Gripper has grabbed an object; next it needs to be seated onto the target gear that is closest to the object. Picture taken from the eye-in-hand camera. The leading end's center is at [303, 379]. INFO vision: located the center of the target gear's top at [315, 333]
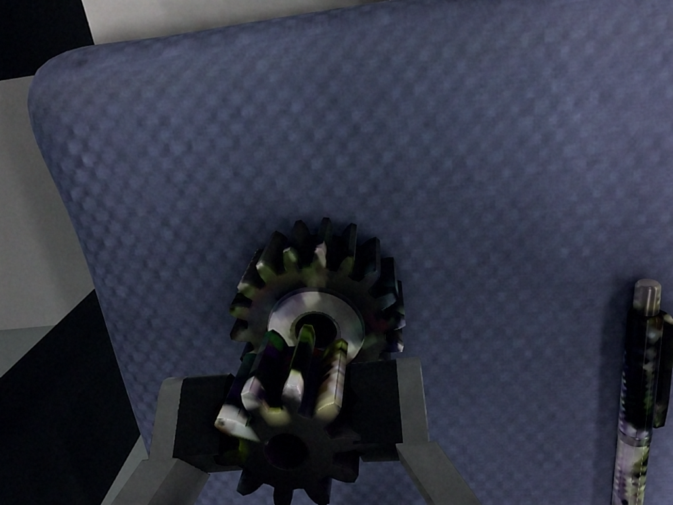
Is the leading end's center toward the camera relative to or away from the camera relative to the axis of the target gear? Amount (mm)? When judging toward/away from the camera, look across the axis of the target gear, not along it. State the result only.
2 mm toward

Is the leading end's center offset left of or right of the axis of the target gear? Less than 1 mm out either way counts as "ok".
ok

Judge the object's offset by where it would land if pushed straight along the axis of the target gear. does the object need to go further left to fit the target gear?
no

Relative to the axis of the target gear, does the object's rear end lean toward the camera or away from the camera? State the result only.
Toward

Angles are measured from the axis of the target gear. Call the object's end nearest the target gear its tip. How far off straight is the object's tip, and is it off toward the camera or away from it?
3.5°, away from the camera

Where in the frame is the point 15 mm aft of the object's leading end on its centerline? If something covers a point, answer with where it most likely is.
[293, 419]

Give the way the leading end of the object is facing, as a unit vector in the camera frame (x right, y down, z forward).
[0.07, -0.34, 0.94]

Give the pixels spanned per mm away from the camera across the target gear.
3.1

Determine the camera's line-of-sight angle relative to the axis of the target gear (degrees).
32.4

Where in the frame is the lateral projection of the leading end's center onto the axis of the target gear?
[305, 386]

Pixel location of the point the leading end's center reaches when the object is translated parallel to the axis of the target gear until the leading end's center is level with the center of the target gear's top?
[313, 328]
